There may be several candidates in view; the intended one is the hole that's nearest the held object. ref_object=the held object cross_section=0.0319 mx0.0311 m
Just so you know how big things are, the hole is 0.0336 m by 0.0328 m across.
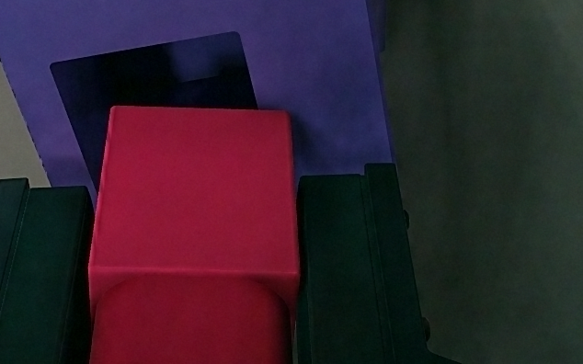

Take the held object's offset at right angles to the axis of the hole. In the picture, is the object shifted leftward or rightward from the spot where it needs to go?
It's shifted rightward.
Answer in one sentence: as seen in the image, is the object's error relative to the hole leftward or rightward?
Its error is rightward.
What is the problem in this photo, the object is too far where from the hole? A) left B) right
B
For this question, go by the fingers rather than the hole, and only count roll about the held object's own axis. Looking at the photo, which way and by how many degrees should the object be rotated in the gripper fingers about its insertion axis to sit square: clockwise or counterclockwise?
counterclockwise, 5°
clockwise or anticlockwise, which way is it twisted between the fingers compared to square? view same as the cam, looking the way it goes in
clockwise
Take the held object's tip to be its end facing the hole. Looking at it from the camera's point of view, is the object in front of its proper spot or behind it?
behind
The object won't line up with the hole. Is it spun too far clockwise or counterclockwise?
It's spun 14° too far clockwise.
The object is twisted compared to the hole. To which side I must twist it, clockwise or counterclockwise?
Counterclockwise
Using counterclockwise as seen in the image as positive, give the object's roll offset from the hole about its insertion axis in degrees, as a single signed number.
-14
